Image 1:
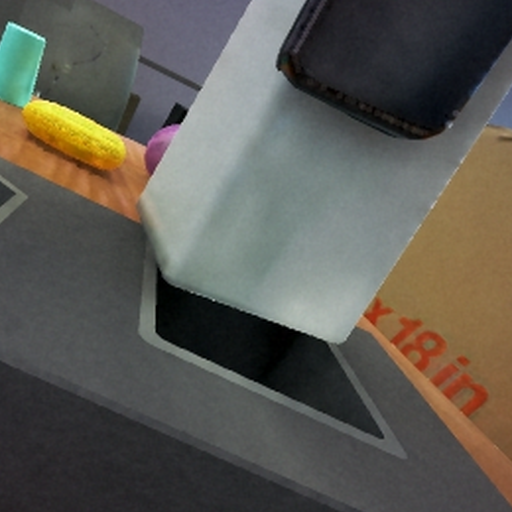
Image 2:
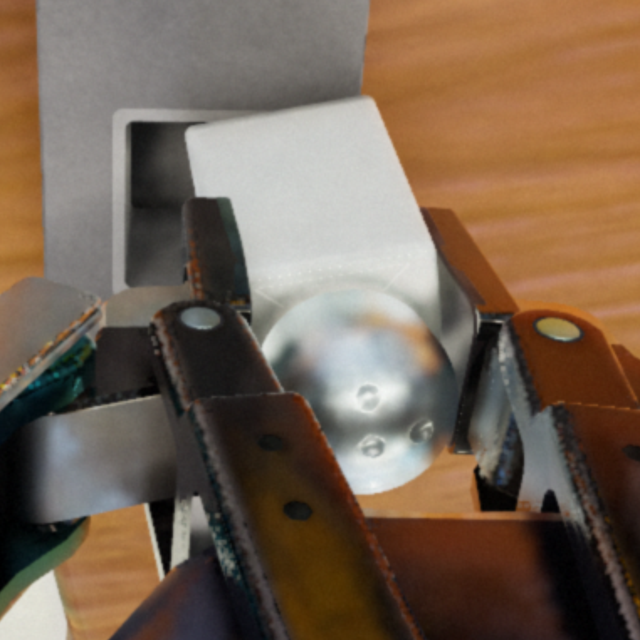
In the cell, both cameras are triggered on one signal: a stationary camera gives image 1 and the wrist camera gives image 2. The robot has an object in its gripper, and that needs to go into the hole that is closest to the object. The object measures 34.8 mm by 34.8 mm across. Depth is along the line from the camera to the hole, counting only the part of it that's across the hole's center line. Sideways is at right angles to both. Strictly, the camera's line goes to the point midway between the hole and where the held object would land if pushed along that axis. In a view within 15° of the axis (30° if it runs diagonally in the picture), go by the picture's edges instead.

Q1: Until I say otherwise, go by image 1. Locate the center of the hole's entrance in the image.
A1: (250, 323)
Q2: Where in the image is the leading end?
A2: (224, 269)
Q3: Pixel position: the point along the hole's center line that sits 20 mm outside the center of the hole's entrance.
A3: (321, 222)
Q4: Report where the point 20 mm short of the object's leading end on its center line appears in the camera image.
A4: (281, 175)
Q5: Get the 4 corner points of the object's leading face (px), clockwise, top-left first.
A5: (132, 207), (263, 259), (344, 349), (162, 284)
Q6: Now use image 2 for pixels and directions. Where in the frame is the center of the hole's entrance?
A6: (216, 208)
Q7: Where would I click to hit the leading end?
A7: (289, 194)
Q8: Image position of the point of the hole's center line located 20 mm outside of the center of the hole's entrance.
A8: (221, 255)
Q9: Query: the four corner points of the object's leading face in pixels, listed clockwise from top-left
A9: (183, 125), (372, 91), (391, 259), (213, 289)
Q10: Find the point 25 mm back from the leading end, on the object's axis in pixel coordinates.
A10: (308, 252)
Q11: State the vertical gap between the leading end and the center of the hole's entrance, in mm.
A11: 2.4
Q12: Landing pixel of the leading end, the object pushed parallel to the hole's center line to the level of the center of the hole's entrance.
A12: (288, 189)
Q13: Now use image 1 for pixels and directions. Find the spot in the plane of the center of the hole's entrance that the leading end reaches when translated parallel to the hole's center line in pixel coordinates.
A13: (218, 279)
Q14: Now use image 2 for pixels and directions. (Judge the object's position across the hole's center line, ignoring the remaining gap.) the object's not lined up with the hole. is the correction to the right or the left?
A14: to the left
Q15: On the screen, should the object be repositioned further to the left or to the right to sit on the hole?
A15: It should be repositioned further to the left.
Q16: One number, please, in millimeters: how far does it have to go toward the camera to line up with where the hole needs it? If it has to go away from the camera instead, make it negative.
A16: -1.3 mm
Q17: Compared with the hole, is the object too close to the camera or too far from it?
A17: Too close
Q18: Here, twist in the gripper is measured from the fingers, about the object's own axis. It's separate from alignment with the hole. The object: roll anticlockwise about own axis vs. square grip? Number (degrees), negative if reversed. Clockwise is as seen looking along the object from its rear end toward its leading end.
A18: 13
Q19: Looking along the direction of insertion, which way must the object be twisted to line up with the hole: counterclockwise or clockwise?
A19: clockwise
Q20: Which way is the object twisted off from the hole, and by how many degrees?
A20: Counterclockwise, 11°
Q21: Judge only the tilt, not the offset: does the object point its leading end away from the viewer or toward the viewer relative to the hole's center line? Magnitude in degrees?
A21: 1° away
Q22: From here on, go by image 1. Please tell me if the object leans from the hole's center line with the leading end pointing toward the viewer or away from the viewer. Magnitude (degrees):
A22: 1° toward
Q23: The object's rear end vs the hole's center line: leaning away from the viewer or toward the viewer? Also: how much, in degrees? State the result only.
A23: 1° away
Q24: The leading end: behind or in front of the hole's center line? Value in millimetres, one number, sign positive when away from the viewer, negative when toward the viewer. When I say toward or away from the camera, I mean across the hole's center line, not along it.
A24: 11.0
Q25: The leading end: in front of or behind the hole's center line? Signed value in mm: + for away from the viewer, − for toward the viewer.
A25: 11.0
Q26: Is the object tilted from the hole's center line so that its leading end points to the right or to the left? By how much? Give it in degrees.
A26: 1° right
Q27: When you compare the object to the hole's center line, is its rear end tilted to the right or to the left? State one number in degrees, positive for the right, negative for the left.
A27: -1
